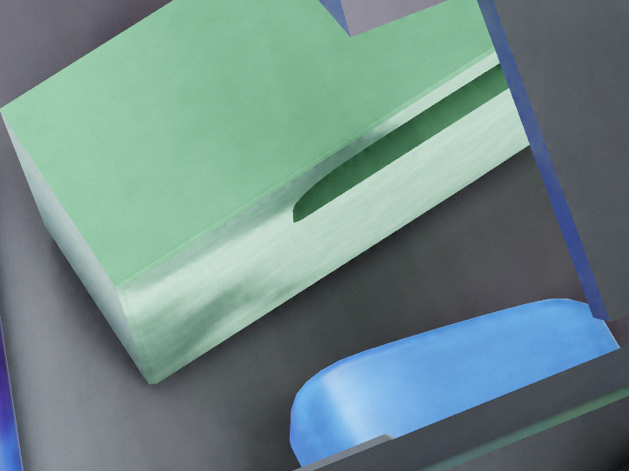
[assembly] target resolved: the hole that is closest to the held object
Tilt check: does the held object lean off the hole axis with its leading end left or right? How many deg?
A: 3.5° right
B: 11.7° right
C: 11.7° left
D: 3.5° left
A
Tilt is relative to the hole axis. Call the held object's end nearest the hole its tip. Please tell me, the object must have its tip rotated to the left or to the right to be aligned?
To the left.
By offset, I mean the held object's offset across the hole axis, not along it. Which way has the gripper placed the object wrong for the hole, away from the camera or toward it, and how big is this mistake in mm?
Toward the camera, 12 mm.
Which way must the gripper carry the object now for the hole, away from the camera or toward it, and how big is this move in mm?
Away from the camera, 12 mm.
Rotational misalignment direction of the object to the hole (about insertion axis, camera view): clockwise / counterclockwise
clockwise
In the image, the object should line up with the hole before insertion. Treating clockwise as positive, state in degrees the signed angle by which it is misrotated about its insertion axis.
+15.9°
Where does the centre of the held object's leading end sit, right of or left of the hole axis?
left
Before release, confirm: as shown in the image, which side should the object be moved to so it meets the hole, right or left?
Right
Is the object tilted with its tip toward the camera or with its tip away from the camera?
It's tilted 26.3° with its tip away from the camera.
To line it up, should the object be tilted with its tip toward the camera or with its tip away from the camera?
Tilt it 26.3° with its tip toward the camera.
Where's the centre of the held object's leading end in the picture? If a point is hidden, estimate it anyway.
[440, 351]
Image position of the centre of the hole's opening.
[433, 120]
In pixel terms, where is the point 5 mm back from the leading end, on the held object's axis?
[455, 379]
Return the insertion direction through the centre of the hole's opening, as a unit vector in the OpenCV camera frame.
[-0.54, -0.81, 0.24]
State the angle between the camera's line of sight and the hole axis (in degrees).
77.2°
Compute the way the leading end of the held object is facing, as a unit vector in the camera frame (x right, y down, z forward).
[-0.36, -0.67, 0.64]
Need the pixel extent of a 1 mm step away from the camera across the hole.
1.7
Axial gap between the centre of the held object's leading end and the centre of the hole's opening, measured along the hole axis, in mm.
28 mm
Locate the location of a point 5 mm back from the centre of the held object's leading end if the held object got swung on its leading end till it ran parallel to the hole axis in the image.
[462, 383]
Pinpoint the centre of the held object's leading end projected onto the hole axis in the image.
[552, 293]
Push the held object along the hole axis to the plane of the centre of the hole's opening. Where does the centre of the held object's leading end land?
[319, 173]
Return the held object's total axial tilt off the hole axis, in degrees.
26.6°
